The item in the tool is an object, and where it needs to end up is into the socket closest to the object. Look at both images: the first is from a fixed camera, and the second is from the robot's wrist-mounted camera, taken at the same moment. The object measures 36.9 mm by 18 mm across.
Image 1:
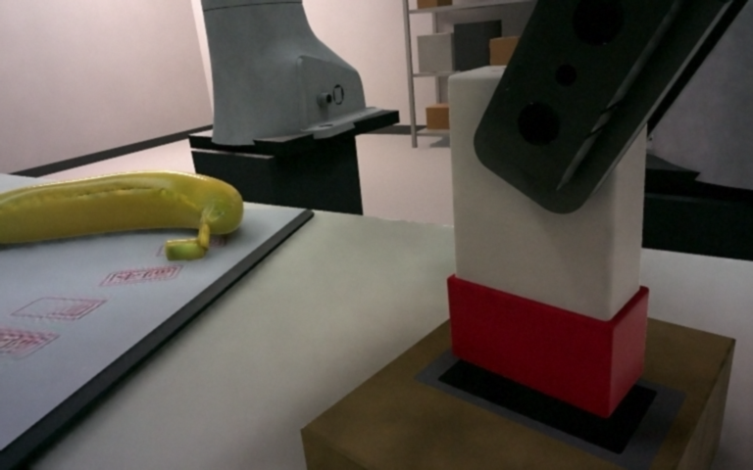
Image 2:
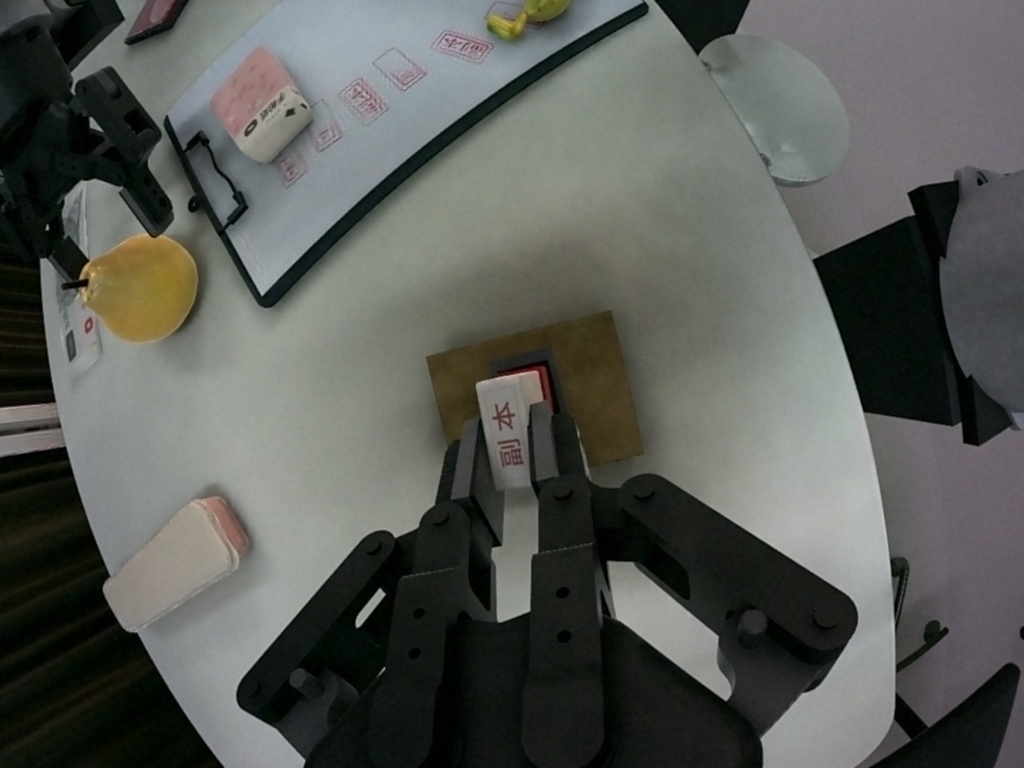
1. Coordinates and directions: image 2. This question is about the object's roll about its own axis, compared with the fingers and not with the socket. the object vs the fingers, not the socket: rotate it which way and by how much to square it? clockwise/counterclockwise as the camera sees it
counterclockwise, 5.0°

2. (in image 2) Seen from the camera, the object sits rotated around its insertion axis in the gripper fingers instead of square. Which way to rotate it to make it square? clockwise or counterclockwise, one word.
counterclockwise

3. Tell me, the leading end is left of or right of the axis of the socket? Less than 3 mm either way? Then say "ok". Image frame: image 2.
ok

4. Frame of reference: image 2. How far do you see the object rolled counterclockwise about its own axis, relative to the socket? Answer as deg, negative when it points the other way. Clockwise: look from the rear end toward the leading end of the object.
-3.2

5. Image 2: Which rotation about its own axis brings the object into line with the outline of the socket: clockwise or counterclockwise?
Counterclockwise
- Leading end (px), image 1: (542, 364)
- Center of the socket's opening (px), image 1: (542, 385)
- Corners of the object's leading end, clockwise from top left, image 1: (451, 355), (493, 322), (643, 373), (607, 420)
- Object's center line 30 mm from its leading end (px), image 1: (541, 240)
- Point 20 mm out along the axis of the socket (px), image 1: (543, 307)
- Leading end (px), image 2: (532, 412)
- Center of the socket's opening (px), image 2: (533, 412)
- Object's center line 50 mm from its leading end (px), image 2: (514, 428)
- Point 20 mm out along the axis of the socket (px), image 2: (529, 416)
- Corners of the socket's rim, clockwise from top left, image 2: (496, 371), (547, 358), (569, 452), (518, 463)
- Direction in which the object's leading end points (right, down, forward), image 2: [0.16, -0.04, 0.99]
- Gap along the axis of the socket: 5.5 mm
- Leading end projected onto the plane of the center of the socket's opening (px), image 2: (533, 411)
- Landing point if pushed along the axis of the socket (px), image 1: (541, 384)

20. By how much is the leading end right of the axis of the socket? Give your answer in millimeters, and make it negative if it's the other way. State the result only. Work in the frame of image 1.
-0.1
